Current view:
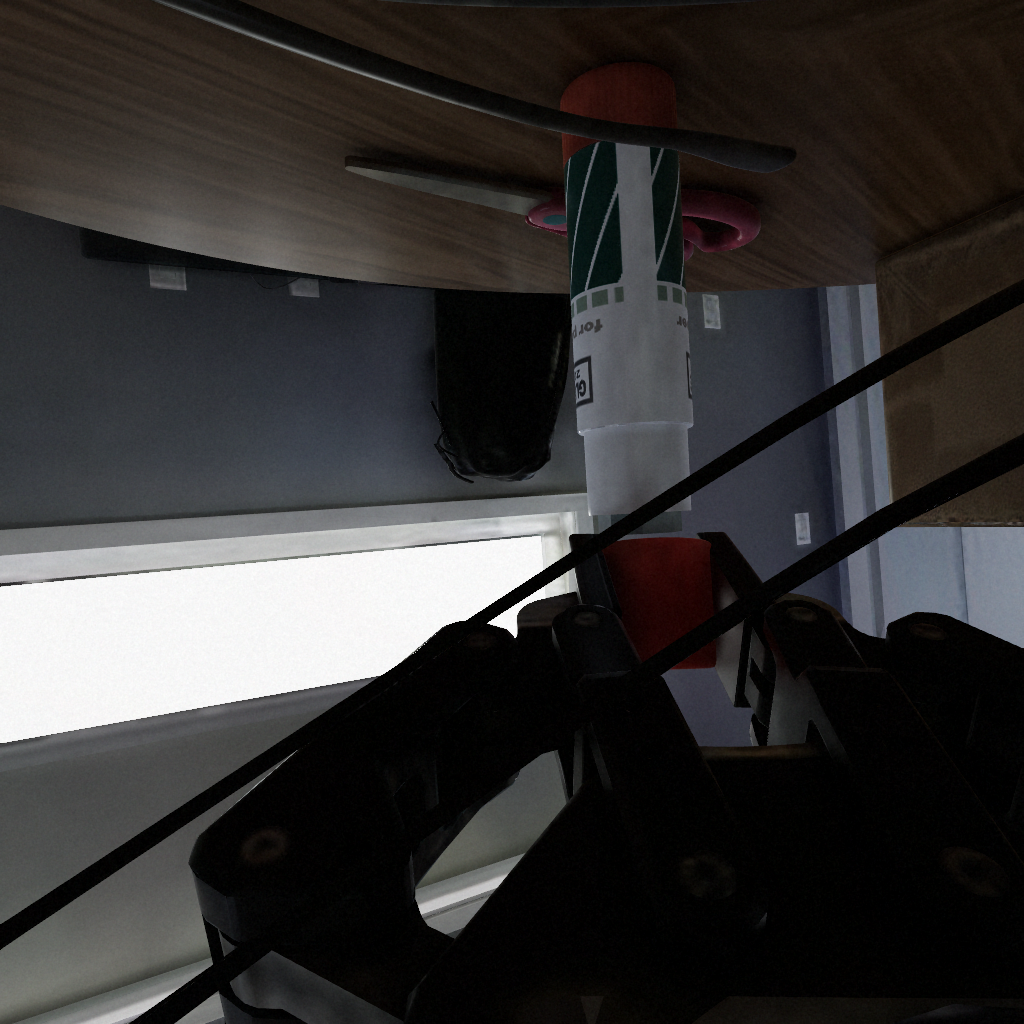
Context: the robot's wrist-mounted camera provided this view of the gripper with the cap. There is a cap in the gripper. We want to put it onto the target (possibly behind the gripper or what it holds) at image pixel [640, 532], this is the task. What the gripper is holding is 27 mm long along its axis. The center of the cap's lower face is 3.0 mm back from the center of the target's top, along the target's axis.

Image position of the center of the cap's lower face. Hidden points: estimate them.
[649, 546]
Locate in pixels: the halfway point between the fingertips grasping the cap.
[644, 573]
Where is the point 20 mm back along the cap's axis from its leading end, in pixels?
[655, 638]
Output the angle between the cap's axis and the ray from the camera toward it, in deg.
82 degrees
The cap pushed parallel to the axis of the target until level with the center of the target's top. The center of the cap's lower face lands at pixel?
[649, 533]
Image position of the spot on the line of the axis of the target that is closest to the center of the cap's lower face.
[640, 545]
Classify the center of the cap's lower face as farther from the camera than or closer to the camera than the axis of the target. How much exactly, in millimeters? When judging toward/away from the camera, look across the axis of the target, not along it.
Can't tell exactly from this view: somewhere between 13 mm closer and 17 mm farther. A closer look or another angle would help.
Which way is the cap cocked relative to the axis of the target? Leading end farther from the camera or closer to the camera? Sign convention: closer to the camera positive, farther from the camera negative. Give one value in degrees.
-11
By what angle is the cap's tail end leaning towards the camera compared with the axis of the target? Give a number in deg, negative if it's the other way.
+11
